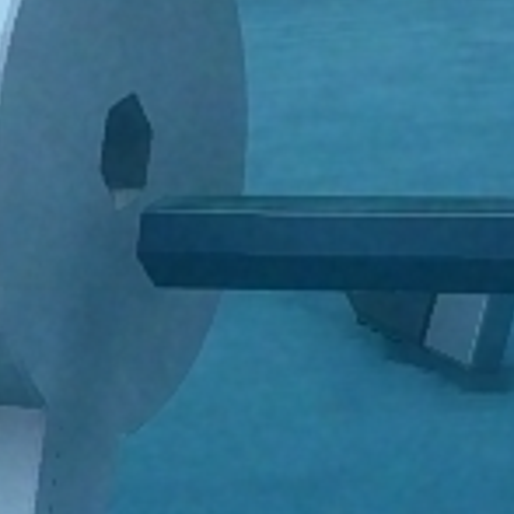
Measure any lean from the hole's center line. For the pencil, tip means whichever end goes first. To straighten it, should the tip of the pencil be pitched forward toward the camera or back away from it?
The tip should be pitched forward toward the camera.

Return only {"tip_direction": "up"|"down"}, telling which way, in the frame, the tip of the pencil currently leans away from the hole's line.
{"tip_direction": "down"}

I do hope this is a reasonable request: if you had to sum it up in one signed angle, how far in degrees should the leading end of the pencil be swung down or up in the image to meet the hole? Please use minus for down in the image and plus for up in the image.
+2.9°

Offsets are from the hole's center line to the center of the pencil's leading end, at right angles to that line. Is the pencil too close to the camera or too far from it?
Too close

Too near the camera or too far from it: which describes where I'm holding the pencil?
Too near the camera.

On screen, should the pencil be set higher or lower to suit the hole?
higher

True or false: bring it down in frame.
False

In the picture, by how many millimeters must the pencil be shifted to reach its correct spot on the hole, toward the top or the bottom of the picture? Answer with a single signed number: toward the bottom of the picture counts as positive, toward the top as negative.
-8 mm
